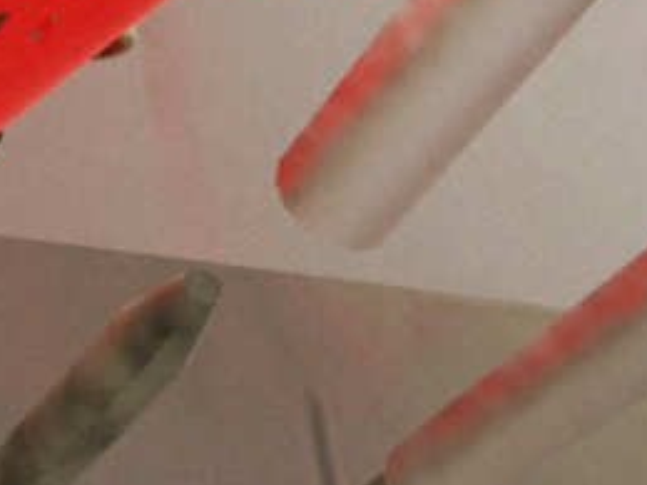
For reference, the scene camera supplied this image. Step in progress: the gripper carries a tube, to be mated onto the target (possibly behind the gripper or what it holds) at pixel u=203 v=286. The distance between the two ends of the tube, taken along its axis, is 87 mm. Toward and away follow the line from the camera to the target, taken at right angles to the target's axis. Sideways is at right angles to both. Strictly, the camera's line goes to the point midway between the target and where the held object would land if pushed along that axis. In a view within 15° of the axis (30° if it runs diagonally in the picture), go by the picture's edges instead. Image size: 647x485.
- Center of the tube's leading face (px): [334, 197]
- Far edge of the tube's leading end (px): [363, 166]
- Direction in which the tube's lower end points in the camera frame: [-0.38, 0.63, 0.68]
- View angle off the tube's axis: 49°
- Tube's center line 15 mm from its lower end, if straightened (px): [421, 108]
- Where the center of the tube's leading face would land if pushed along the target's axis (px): [262, 271]
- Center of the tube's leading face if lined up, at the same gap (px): [273, 211]
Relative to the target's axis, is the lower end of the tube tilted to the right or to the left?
Right
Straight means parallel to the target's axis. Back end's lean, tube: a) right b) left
b
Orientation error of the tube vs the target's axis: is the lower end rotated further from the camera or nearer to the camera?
Nearer
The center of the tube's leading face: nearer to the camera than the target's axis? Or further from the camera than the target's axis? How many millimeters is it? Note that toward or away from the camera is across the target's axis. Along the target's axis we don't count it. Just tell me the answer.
Further, 6.6 mm
